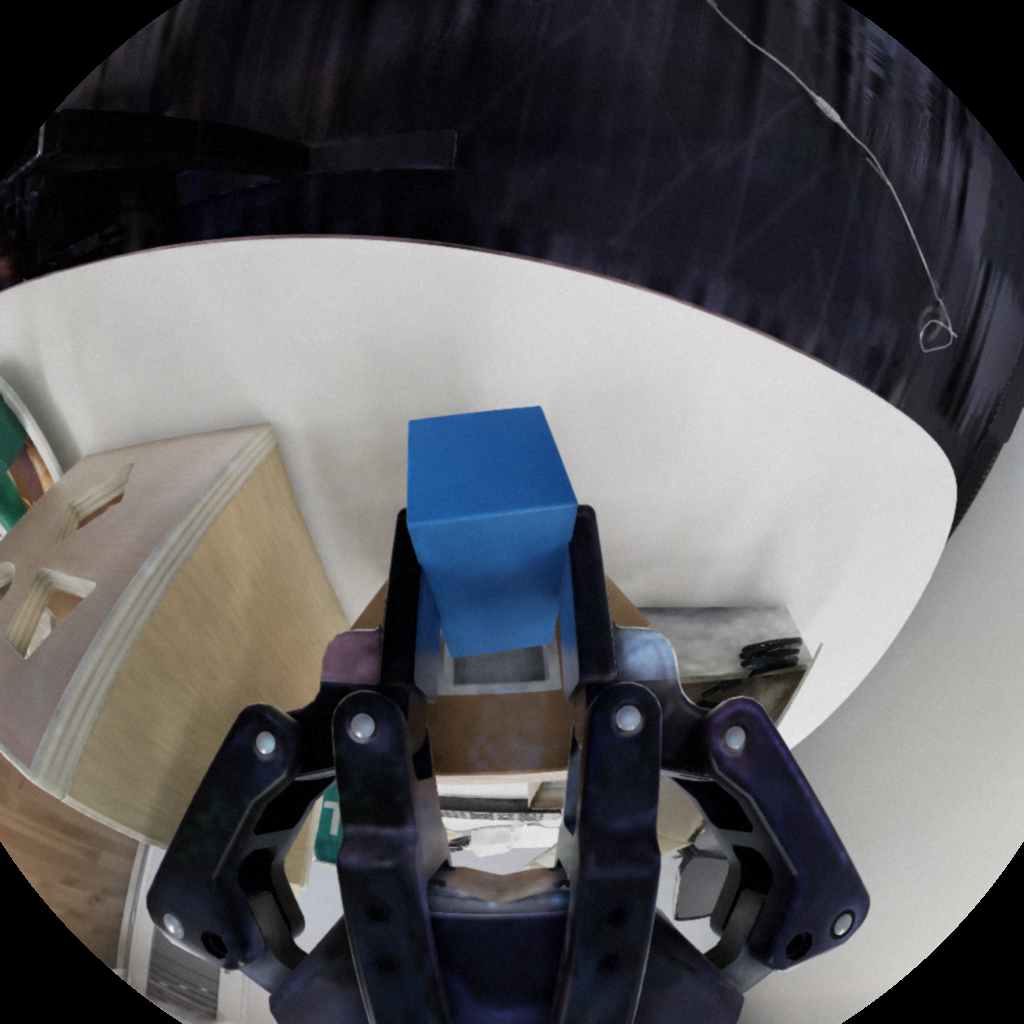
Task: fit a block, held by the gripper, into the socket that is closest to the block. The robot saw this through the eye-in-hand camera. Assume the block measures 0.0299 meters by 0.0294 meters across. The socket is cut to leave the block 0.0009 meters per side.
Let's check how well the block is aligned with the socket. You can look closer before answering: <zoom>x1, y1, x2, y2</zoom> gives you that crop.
<zoom>290, 370, 710, 790</zoom>
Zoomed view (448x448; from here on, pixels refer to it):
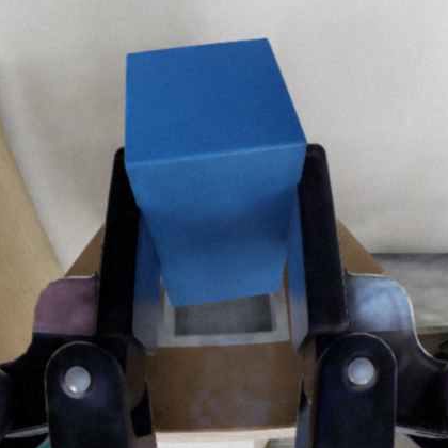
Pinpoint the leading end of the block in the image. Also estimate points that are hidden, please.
(217, 252)
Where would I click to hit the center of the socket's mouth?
(218, 282)
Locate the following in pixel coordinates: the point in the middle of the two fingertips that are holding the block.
(220, 167)
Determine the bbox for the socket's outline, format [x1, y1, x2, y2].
[163, 232, 277, 335]
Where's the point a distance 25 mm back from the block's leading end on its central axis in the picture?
(213, 202)
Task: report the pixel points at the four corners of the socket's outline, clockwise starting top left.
(166, 237), (267, 232), (277, 330), (163, 335)
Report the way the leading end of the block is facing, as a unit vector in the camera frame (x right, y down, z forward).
[0.00, 0.66, 0.75]
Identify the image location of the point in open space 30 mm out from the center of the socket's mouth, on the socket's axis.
(211, 230)
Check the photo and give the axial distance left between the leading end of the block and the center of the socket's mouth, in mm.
6.7 mm
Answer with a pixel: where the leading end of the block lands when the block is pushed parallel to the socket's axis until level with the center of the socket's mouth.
(219, 263)
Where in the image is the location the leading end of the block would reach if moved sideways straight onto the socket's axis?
(217, 272)
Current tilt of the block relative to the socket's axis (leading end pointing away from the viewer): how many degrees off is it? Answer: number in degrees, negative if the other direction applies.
0
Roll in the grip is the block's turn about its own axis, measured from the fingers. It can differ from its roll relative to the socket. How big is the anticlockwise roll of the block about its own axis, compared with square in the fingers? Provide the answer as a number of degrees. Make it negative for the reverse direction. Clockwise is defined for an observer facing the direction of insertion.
+9
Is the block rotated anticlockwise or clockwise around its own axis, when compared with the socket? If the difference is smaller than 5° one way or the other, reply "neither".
Anticlockwise
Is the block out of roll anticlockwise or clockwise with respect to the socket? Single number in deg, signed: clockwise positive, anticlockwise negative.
-7
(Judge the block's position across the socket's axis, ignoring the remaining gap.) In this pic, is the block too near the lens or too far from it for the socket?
Too far
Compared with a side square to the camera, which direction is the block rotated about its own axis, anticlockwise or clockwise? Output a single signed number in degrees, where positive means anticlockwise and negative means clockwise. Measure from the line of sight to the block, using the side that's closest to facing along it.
+4
